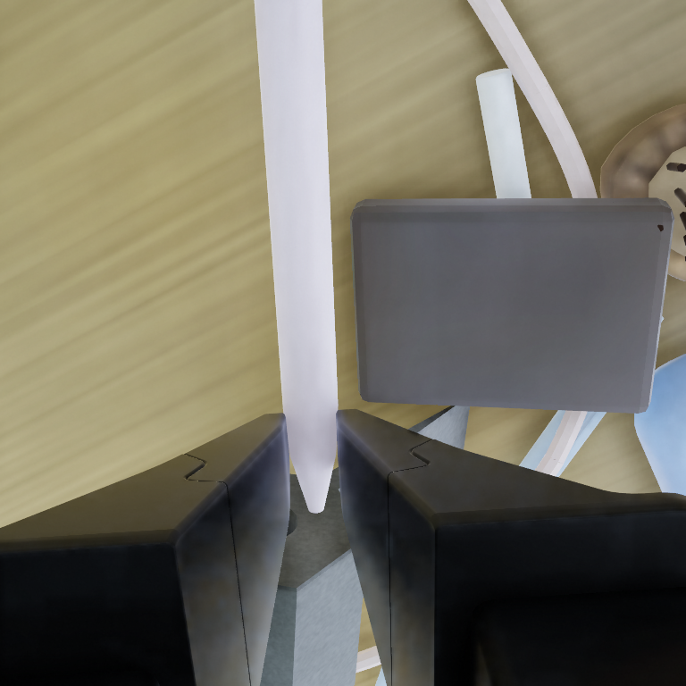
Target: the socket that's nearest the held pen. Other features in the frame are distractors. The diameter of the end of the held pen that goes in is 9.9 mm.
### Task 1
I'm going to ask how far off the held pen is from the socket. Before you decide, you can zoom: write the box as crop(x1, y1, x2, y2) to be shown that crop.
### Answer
crop(130, 380, 430, 680)
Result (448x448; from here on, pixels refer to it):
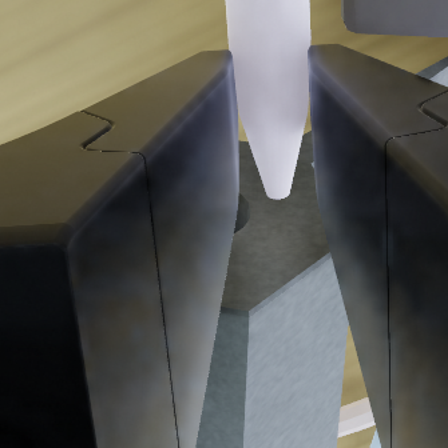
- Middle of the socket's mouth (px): (205, 210)
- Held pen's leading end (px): (278, 192)
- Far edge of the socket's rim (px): (207, 183)
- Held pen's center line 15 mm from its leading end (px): (272, 91)
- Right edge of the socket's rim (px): (251, 212)
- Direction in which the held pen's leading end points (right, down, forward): [0.03, 0.92, 0.39]
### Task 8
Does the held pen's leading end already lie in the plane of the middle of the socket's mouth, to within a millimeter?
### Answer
No
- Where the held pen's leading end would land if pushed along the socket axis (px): (275, 245)
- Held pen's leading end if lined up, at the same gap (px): (206, 159)
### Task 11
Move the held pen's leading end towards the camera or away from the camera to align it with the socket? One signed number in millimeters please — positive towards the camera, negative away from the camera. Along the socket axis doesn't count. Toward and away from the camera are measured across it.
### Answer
-6.8
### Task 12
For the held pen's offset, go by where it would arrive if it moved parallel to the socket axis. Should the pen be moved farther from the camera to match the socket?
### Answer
Yes
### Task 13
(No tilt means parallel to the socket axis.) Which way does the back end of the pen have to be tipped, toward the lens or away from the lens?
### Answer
Toward the lens
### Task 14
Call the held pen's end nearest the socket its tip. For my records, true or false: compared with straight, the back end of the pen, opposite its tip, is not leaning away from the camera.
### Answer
False
